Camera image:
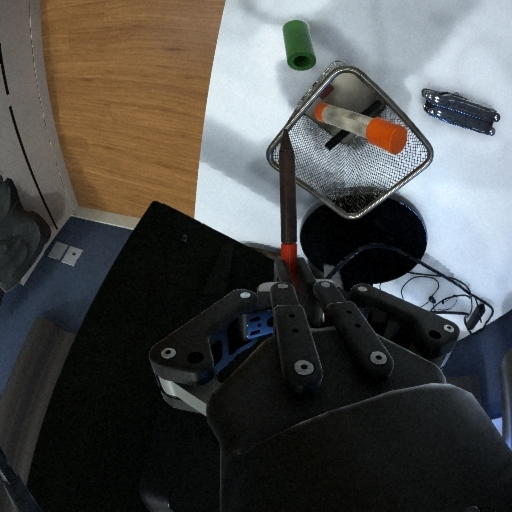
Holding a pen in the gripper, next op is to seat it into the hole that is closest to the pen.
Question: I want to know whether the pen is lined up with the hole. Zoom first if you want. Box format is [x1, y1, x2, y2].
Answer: [210, 50, 370, 210]
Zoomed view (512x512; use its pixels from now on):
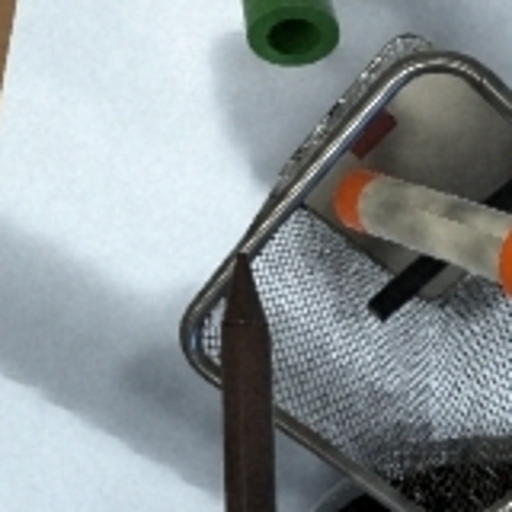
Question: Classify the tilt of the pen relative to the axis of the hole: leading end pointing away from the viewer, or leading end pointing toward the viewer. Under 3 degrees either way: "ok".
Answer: toward
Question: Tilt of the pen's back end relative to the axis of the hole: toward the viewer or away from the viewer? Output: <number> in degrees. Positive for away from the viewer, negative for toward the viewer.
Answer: 12
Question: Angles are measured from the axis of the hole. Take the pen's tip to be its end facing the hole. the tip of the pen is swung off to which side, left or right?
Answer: right
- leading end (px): x=241, y=253
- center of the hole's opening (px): x=294, y=37
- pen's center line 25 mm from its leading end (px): x=246, y=369
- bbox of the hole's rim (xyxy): [266, 18, 321, 55]
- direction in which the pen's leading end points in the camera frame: [-0.03, -0.99, -0.14]
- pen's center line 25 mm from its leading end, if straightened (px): x=250, y=361
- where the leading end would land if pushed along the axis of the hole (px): x=220, y=44
